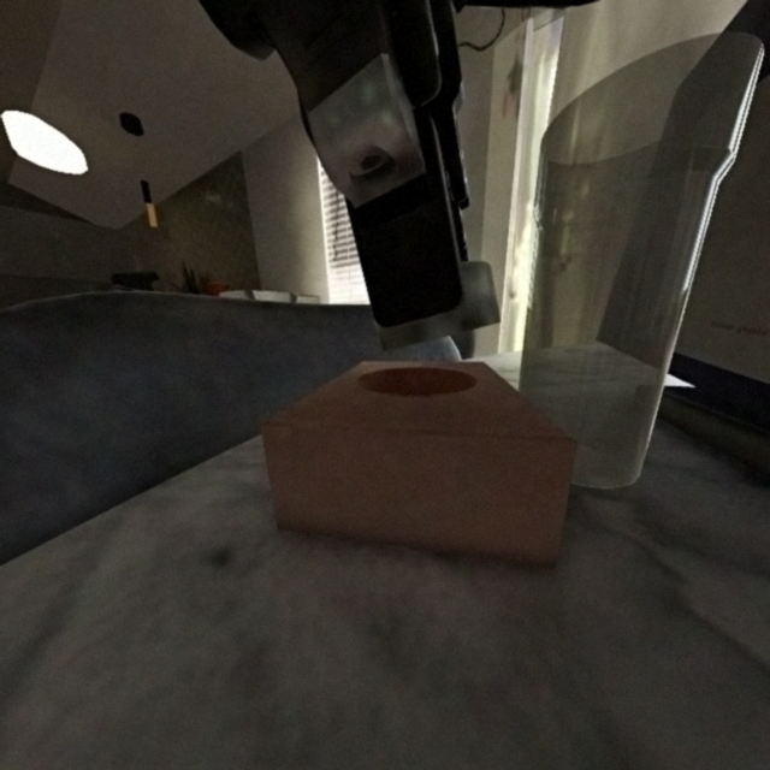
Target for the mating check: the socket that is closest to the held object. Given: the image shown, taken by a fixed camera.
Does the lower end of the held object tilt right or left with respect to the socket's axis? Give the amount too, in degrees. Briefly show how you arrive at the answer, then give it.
Lower end at x=438, y=337
10 mm back along its center line: x=431, y=306
If it were straight, that would be at x=438, y=304
The difference has a component of 7.6 px left
At about 3.3 px/mm, that's 7.6 / 3.3 = 2.3 mm
Its rear end leans asin(2.3 / 10) = 13° that way, so its lower end points right
Answer: right, 13°
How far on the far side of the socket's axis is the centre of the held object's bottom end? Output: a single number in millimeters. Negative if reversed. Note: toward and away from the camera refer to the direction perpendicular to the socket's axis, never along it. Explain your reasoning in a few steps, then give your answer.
Lower end at x=438, y=337, socket at x=415, y=378
Gap along the axis ≈ 12.3 mm
Pushed straight in, it lands at x=437, y=375
Its miss has a component of 2.7 px away from the camera
Scale that way ≈ 0.69 px/mm
Offset = 2.7 / 0.69 = 3.9 mm
Answer: 3.9
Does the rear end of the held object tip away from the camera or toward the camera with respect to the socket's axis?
away
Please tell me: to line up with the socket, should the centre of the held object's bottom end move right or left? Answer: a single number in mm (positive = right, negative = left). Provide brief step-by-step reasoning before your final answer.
Lower end at x=438, y=337, socket at x=415, y=378
Gap along the axis ≈ 12.3 mm
Pushed straight in, it lands at x=437, y=375
Its miss has a component of 22.0 px right
Scale that way ≈ 3.13 px/mm
Offset = 22.0 / 3.13 = 7.0 mm
Answer: -7.0
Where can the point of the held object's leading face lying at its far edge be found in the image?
x=436, y=337
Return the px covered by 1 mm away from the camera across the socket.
0.7
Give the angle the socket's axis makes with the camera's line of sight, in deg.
77°
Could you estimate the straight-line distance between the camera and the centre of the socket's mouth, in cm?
8.0 cm
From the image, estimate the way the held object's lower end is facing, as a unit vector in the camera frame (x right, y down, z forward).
[0.24, 0.96, 0.14]
